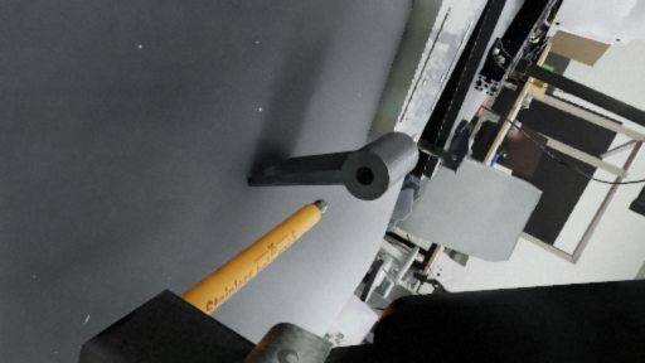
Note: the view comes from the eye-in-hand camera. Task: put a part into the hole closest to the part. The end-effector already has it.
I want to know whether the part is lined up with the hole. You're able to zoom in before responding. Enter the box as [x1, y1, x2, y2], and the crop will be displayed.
[260, 110, 400, 250]
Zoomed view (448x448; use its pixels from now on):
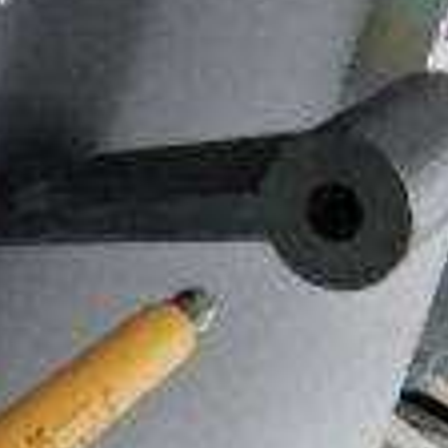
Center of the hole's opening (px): [334, 212]
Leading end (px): [199, 304]
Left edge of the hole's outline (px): [305, 208]
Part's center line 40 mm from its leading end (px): [58, 416]
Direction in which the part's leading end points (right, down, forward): [0.36, -0.24, 0.90]
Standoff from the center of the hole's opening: 28.3 mm
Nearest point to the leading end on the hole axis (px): [247, 274]
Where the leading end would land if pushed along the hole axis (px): [289, 240]

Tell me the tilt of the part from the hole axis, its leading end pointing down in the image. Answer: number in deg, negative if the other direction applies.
3

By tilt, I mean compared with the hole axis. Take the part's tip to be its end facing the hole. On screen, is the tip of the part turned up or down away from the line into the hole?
down

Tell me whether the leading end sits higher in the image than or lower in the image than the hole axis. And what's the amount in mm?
Lower, 5.2 mm

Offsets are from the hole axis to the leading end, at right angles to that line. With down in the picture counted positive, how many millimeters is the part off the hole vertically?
5.2 mm

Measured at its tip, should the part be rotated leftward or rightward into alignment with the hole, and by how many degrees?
Rightward, 6°

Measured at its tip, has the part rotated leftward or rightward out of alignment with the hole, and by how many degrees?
Leftward, 6°
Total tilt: 7 degrees
